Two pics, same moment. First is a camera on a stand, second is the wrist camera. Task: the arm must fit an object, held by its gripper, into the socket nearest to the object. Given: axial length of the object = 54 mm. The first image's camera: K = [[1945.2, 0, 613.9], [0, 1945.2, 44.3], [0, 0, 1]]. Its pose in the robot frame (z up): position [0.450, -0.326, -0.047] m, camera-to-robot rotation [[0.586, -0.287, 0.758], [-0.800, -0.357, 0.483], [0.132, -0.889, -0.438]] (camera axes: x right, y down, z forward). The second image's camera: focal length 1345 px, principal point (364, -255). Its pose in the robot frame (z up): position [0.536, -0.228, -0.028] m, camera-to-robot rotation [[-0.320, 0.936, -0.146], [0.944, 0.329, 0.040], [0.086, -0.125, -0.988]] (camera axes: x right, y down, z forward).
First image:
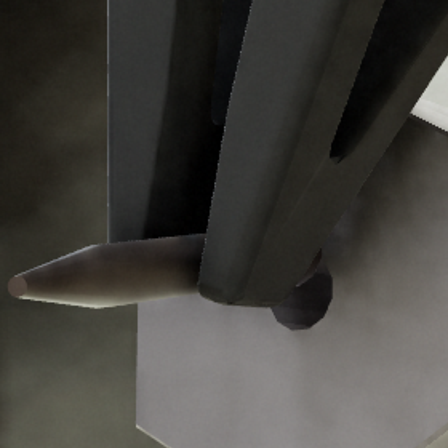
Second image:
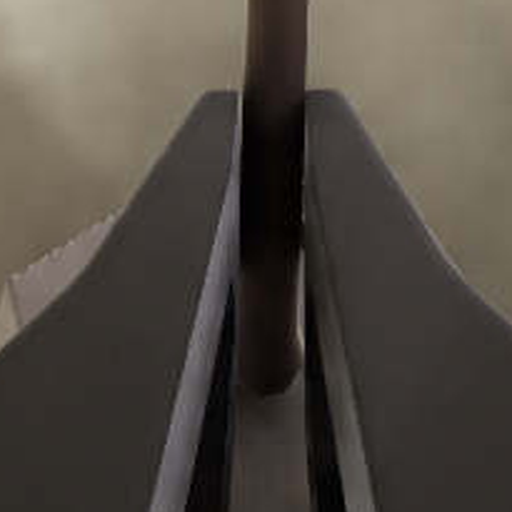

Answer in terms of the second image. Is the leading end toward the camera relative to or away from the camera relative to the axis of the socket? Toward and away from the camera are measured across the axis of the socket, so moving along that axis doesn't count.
Toward
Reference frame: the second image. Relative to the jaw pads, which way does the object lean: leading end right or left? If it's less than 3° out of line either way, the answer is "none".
none
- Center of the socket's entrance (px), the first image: (300, 291)
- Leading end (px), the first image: (294, 251)
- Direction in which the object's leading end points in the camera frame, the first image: [0.22, 0.06, 0.97]
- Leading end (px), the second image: (265, 369)
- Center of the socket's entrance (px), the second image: (258, 359)
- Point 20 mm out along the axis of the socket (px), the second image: (324, 199)
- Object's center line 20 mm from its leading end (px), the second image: (271, 183)
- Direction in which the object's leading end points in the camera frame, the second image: [-0.05, 0.94, 0.33]
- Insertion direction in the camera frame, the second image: [-0.32, 0.87, 0.37]
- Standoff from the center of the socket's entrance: 3 mm
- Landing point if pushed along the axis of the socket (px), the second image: (255, 394)
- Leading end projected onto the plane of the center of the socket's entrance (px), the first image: (313, 254)
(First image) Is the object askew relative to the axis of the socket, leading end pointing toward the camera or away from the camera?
Away
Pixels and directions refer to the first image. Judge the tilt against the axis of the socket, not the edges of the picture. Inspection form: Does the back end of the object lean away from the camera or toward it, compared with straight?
The back end leans 15° toward the camera.
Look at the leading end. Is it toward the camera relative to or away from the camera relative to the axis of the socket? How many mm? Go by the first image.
1 mm toward
